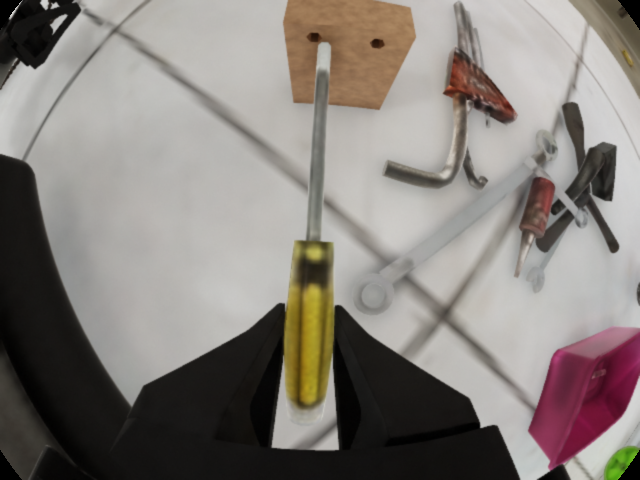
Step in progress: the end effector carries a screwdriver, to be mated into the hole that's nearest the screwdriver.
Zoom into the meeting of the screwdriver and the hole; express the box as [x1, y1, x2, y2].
[260, 10, 360, 110]
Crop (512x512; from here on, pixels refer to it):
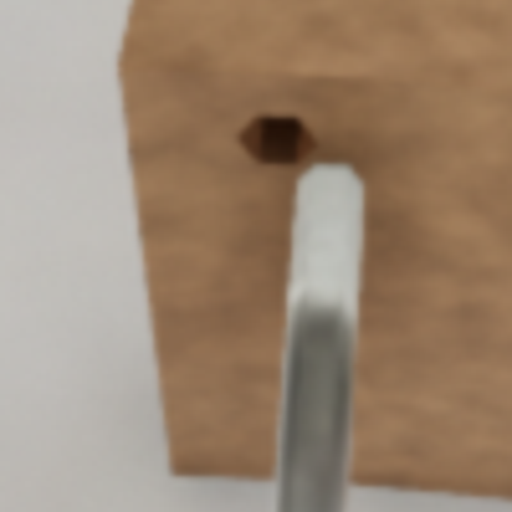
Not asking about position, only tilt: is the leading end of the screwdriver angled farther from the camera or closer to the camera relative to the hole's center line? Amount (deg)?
1.1° farther
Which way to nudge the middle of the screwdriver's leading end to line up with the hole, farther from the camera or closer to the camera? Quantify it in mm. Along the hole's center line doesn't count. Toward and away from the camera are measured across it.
4 mm closer
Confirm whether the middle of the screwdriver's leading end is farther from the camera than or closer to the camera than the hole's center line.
Farther
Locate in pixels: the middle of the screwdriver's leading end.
(330, 182)
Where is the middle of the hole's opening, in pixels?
(277, 140)
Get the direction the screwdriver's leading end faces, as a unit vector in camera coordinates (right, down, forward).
[0.06, -1.00, 0.03]
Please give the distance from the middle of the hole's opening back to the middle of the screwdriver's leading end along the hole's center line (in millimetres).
2
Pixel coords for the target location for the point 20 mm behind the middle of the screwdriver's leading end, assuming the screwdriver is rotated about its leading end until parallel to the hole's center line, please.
(319, 332)
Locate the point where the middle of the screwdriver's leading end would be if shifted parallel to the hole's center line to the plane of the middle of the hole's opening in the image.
(331, 168)
